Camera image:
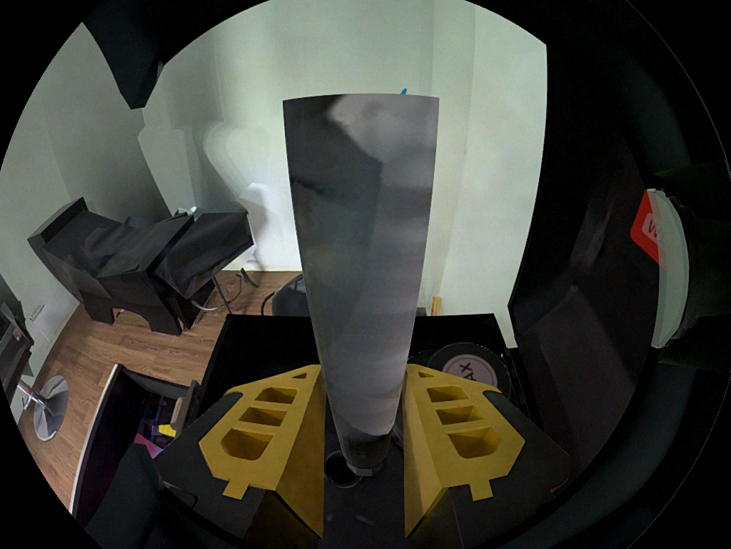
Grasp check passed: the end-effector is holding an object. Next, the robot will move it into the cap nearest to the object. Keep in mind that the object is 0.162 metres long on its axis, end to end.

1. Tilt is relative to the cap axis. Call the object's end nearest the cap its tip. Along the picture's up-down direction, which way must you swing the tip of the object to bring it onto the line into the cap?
Upward
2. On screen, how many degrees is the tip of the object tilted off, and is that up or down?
14°, down
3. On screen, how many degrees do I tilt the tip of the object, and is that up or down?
14°, up
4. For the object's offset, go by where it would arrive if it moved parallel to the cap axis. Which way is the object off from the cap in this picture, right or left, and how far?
Right, 14.6 mm
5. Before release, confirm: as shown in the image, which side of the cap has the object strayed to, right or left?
Right
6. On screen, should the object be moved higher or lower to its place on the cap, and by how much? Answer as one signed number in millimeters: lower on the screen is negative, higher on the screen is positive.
-2.7 mm
